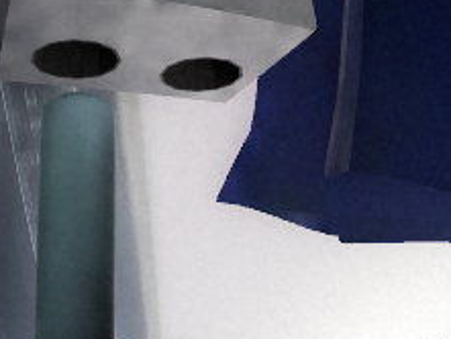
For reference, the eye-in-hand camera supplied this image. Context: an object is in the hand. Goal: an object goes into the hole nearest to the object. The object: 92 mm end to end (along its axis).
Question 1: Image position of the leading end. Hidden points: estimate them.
[78, 100]
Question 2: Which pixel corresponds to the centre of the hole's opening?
[76, 60]
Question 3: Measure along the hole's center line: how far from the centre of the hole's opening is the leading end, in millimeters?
8 mm
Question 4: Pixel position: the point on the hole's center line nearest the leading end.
[75, 93]
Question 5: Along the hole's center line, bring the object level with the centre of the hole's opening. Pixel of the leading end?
[79, 69]
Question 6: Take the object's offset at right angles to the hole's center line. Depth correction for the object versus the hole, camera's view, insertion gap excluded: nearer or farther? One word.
nearer
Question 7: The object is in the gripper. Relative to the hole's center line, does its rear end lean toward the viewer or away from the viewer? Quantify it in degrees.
Away, 0.2°
